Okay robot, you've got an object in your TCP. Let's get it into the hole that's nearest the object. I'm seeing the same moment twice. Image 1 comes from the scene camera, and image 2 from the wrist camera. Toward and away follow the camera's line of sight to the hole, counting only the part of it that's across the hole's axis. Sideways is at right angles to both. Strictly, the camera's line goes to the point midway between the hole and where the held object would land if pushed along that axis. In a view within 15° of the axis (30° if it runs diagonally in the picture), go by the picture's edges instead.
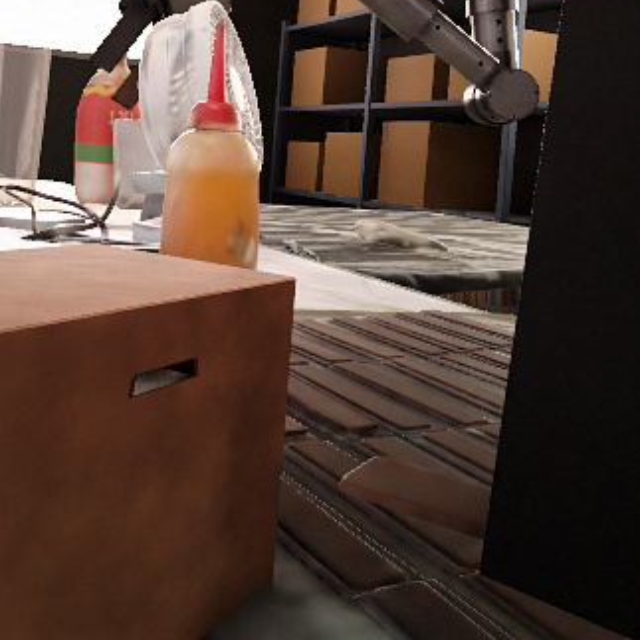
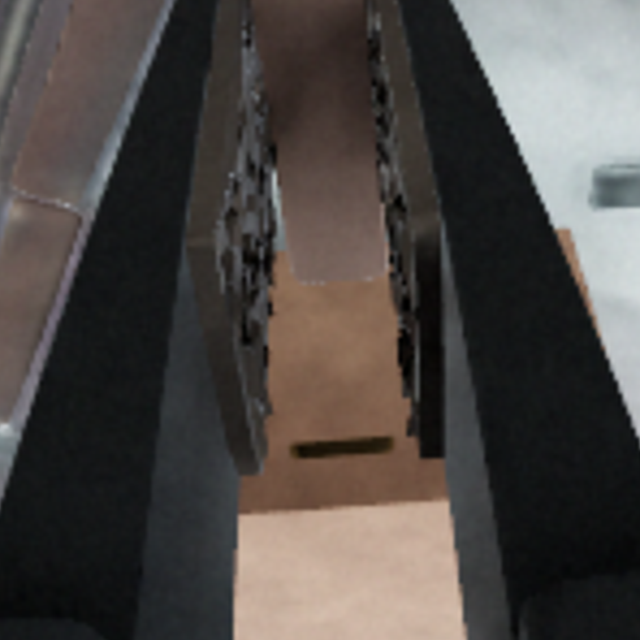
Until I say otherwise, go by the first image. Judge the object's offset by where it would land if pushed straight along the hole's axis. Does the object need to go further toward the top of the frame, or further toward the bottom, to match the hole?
Further toward the top
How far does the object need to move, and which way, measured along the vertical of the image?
4.4 mm toward the top
